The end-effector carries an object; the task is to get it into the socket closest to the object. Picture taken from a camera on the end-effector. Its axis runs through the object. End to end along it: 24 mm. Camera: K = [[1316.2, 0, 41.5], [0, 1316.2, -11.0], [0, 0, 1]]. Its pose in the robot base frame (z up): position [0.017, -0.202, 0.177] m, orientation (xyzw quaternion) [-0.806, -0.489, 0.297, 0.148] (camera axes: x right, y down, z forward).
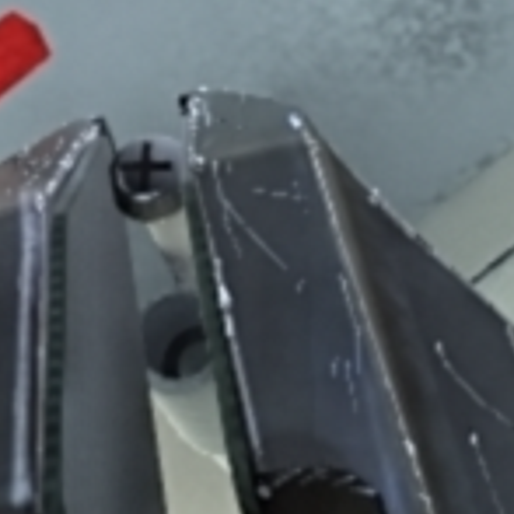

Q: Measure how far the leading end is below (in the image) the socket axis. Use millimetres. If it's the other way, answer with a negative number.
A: -4.0

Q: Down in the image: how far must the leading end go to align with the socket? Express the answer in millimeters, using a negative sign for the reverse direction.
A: 4.0

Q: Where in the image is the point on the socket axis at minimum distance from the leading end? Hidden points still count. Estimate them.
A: (170, 325)

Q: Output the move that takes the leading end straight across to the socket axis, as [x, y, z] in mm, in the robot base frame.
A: [2.6, -4.3, 0.0]

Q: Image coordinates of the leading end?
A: (200, 279)

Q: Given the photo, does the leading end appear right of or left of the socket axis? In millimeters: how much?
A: 3.1 mm right

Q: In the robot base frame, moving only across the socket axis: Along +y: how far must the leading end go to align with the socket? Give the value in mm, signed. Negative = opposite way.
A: -4.3

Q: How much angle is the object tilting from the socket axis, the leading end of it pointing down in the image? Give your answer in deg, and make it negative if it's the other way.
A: 0.1

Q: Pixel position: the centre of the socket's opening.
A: (177, 333)

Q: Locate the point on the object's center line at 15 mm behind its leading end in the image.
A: (168, 213)

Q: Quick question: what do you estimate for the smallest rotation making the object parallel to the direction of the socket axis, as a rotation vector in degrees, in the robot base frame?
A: [3, -1, 0]

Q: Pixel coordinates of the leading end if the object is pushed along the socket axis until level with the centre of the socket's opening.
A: (206, 288)

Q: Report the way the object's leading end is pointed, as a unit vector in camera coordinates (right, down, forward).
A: [0.27, 0.54, 0.79]

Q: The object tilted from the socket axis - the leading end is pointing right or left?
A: left

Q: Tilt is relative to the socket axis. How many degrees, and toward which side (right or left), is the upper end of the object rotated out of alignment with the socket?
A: 3.7° to the right

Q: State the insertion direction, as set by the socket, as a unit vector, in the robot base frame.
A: [0.00, 0.00, -1.00]
